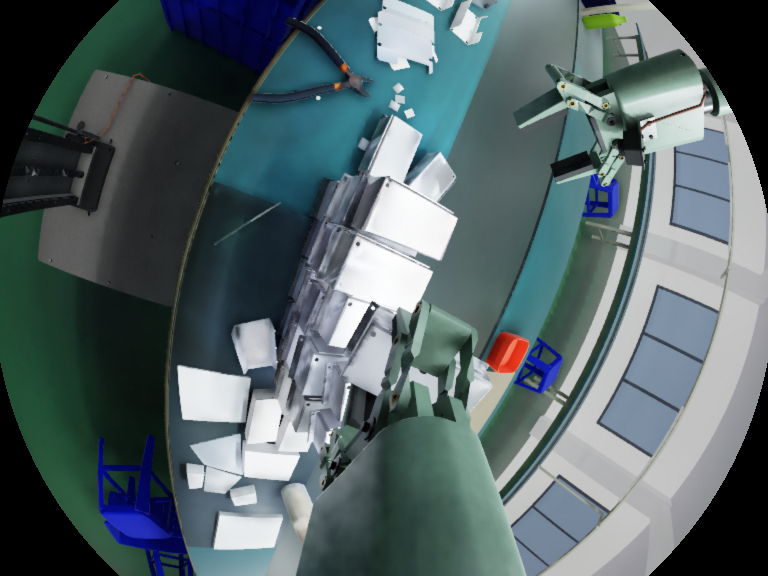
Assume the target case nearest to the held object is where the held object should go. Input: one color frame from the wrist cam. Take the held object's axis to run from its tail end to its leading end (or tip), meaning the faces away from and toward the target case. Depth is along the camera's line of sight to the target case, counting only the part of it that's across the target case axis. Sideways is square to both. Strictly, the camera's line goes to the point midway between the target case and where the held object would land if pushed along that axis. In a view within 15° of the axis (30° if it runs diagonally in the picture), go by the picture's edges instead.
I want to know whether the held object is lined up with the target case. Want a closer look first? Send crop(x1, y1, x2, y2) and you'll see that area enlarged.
crop(210, 170, 530, 490)
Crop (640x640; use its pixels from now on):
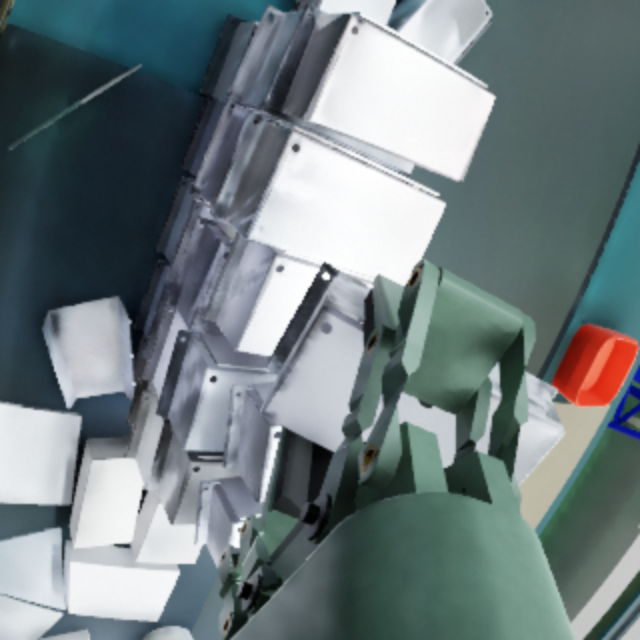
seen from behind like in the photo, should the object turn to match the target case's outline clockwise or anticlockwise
anticlockwise
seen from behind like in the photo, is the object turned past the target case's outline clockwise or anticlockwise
clockwise
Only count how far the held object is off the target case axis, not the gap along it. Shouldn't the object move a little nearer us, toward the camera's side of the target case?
No
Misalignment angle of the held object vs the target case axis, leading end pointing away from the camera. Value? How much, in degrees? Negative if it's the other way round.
31
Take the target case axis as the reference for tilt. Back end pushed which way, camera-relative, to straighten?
Away from the camera.
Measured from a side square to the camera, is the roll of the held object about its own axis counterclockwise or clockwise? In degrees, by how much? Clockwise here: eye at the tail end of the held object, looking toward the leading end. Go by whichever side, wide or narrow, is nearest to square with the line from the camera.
Clockwise, 31°
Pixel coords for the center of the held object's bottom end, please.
(412, 381)
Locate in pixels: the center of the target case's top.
(339, 324)
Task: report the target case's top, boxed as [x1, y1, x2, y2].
[238, 257, 425, 372]
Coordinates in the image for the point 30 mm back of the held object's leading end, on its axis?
(412, 423)
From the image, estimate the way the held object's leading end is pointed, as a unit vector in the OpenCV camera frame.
[0.12, -0.25, 0.96]
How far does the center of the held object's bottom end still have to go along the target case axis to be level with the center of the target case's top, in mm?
68.4 mm
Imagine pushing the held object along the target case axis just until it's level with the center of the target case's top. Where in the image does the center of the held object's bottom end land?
(331, 310)
